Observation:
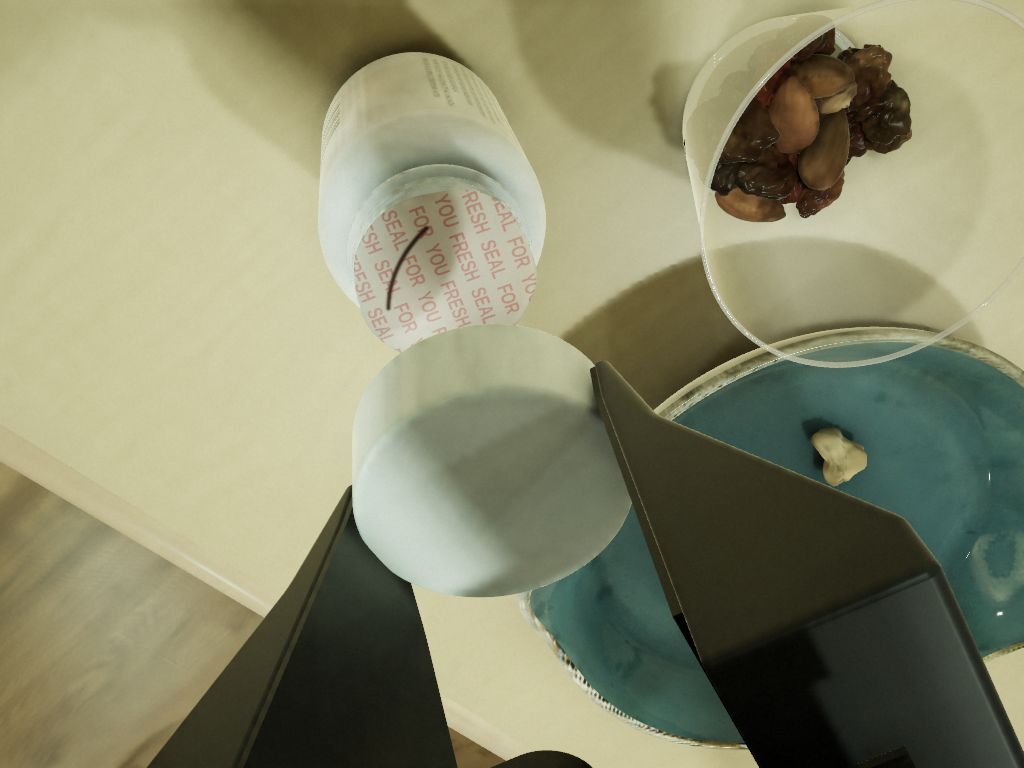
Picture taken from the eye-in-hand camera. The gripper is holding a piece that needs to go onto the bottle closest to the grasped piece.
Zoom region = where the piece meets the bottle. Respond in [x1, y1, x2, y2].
[160, 140, 750, 730]
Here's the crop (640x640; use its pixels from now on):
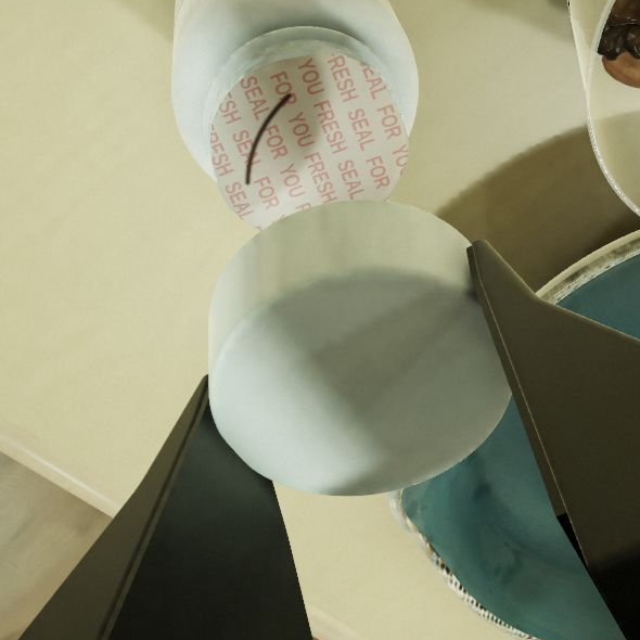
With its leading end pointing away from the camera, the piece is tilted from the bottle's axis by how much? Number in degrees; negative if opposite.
-4
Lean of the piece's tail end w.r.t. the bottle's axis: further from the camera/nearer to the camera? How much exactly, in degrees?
4° further
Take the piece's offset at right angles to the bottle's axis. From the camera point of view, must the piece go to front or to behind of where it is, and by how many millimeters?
To front, 10 mm
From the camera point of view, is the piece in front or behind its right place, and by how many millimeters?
Behind, 10 mm
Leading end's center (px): [353, 319]
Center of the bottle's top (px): [312, 152]
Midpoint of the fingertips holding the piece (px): [363, 338]
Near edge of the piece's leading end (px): [325, 201]
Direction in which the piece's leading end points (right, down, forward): [-0.12, -0.58, 0.80]
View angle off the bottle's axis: 26°
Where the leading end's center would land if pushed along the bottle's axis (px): [325, 198]
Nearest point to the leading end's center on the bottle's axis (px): [338, 267]
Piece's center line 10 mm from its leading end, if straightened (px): [361, 357]
